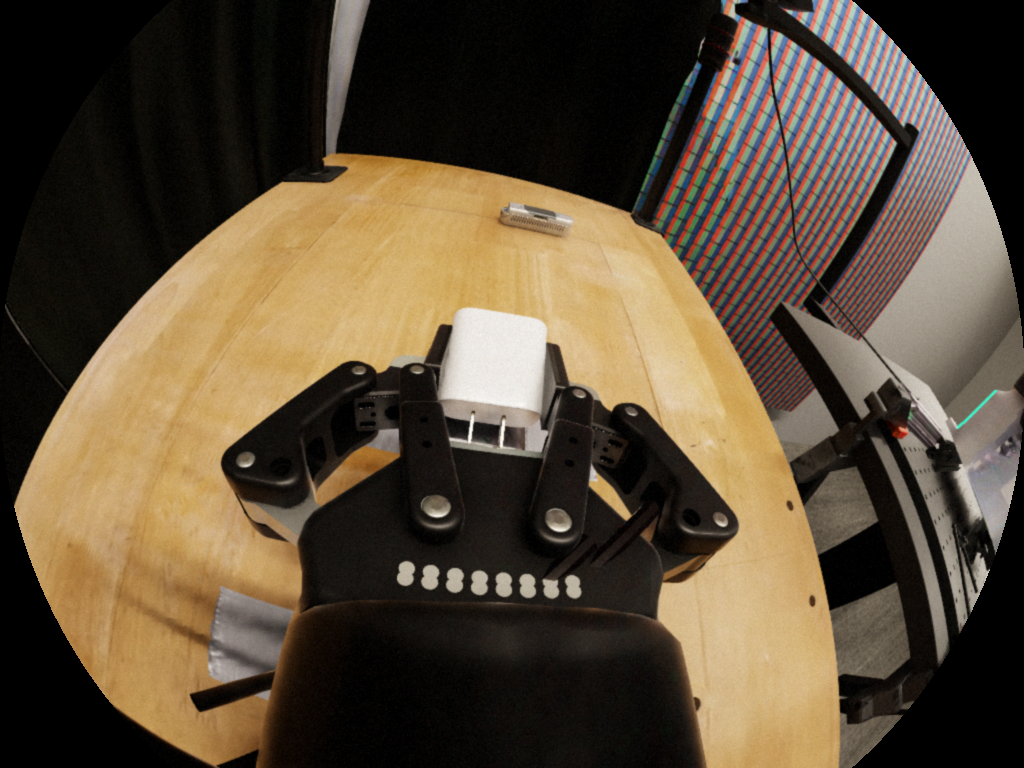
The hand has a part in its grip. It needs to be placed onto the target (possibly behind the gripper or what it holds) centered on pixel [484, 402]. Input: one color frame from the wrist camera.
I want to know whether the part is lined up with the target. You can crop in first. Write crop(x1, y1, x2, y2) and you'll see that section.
crop(400, 310, 590, 500)
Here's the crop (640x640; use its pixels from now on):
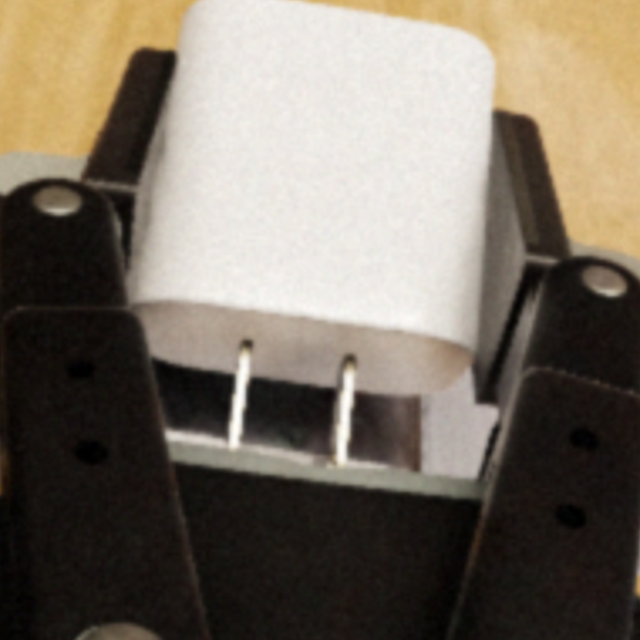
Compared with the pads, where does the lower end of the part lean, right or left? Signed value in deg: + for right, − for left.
0
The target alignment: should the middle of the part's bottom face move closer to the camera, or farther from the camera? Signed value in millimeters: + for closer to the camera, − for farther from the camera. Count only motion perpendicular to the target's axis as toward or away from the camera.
3.9
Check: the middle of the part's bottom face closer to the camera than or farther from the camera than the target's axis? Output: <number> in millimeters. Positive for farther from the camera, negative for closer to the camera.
3.9
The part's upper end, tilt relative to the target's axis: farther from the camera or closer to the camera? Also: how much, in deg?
Closer, 20 deg
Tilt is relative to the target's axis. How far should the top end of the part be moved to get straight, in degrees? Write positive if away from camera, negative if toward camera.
+20°
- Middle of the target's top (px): (285, 310)
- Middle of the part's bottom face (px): (304, 239)
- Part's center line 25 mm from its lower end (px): (326, 162)
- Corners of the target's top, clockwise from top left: (173, 171), (415, 213), (417, 470), (127, 427)
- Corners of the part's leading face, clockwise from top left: (206, 91), (434, 127), (411, 400), (160, 364)
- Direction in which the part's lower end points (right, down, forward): [-0.16, 0.36, 0.92]
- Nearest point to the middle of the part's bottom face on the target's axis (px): (300, 259)
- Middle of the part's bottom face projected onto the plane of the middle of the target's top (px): (290, 290)
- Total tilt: 20 deg
